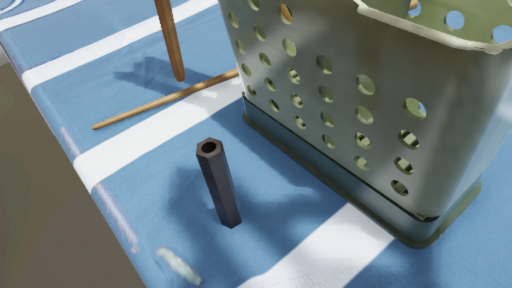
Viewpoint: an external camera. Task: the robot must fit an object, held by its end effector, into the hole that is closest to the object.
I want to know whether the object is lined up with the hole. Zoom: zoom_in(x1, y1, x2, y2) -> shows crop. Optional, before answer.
zoom_in(100, 0, 320, 220)
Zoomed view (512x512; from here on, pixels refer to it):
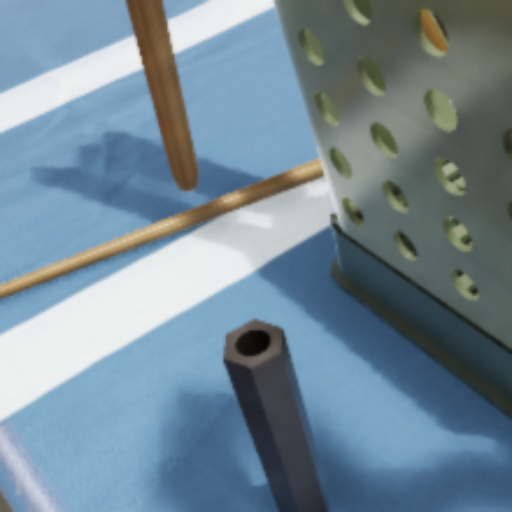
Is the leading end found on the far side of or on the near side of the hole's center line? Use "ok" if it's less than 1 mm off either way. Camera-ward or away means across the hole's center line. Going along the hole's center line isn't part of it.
ok
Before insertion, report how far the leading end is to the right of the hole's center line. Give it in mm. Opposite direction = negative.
-1.9
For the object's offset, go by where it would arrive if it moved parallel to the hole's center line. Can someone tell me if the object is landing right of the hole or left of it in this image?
It's landing left of it.
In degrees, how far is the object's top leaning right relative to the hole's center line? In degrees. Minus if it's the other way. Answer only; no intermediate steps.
+4
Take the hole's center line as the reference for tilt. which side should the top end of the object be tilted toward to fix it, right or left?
left
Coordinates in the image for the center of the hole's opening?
[253, 342]
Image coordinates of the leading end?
[188, 187]
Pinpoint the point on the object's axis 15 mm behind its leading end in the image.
[166, 93]
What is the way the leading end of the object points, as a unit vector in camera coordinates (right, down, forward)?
[0.05, 0.70, 0.71]
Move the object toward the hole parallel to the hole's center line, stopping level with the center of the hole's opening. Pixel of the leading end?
[243, 348]
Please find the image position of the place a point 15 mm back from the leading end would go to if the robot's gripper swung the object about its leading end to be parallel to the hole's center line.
[157, 95]
